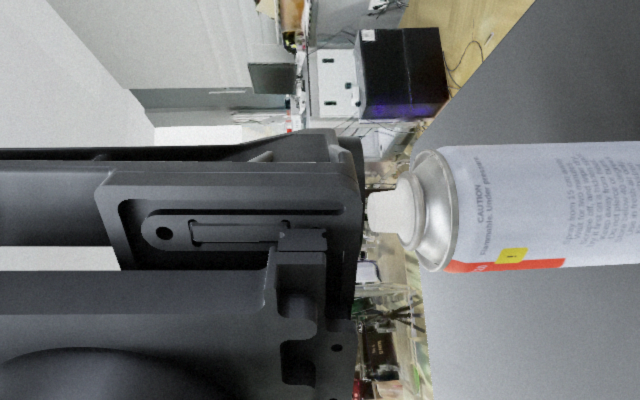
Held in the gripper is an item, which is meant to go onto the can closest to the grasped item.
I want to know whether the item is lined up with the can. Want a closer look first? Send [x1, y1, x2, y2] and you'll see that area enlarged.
[270, 80, 480, 290]
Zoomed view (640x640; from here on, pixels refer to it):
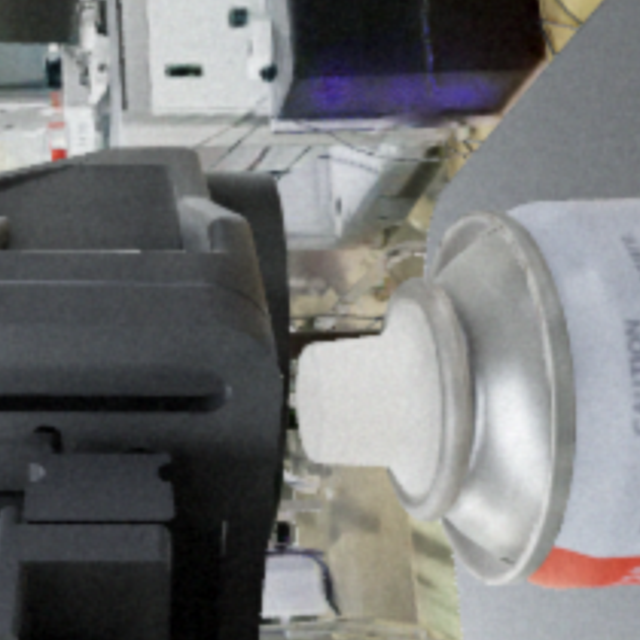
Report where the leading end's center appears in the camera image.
[263, 359]
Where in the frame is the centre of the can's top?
[307, 404]
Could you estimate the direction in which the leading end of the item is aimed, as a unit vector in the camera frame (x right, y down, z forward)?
[1.00, 0.01, 0.02]
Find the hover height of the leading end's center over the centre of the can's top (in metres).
0.004 m
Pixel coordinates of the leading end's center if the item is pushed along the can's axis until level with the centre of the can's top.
[294, 358]
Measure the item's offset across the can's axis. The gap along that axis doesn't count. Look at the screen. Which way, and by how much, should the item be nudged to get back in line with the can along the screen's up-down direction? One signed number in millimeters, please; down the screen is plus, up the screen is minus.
+6 mm
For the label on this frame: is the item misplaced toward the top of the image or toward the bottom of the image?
Top
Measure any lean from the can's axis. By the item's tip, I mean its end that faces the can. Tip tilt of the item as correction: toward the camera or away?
As correction, the tip should be tilted 3° away from the camera.
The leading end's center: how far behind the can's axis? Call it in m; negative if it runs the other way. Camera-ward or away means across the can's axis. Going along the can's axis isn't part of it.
0.008
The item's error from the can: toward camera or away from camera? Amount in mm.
Away from camera, 8 mm.
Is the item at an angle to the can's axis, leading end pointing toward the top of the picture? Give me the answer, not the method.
No
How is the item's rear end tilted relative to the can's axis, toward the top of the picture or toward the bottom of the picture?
Up
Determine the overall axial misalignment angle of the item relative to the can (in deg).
4°
